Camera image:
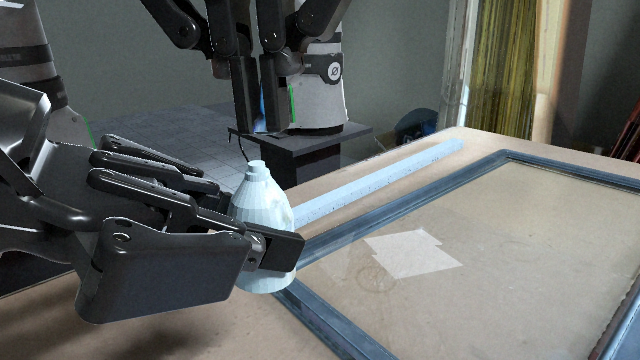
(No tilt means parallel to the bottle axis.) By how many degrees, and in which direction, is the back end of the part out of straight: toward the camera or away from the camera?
24°, away from the camera
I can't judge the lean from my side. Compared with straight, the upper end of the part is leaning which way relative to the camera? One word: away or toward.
away
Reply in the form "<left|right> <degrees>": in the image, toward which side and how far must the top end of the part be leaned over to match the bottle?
left 5
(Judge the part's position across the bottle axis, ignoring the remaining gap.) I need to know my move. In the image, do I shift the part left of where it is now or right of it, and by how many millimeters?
Left of it, 5 mm
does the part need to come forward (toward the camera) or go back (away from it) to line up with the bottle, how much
forward, 4 mm
